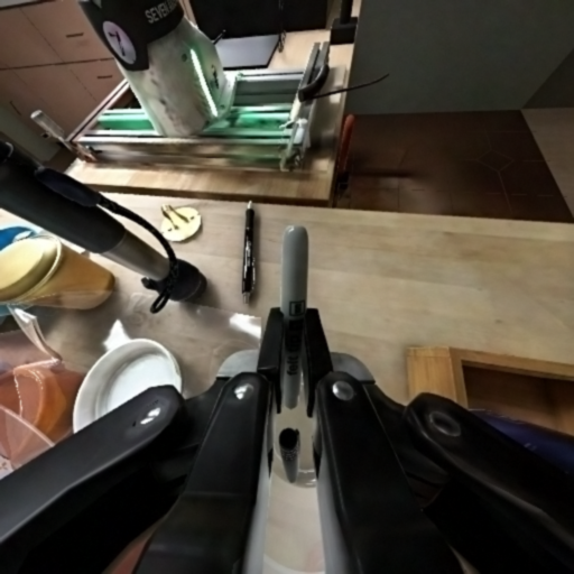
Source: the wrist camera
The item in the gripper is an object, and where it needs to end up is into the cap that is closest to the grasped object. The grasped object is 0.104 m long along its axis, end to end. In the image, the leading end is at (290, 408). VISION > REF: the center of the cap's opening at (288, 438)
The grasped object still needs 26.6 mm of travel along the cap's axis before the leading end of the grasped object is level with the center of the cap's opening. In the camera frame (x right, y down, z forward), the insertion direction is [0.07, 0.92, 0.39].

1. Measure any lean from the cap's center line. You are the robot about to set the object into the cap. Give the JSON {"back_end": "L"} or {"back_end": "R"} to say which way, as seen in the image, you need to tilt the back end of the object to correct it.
{"back_end": "L"}
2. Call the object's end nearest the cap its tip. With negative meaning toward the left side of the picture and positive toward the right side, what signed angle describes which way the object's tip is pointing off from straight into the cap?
-4°
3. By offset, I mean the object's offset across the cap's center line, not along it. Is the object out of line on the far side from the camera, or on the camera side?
On the far side from the camera, 1.5 mm.
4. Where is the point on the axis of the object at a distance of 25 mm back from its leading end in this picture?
(291, 378)
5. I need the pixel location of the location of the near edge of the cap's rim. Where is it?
(289, 448)
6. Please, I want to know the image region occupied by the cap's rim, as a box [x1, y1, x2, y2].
[279, 428, 296, 448]
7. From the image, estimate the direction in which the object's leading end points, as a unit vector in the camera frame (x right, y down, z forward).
[-0.01, 0.92, 0.38]
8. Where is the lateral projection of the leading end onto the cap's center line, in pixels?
(285, 412)
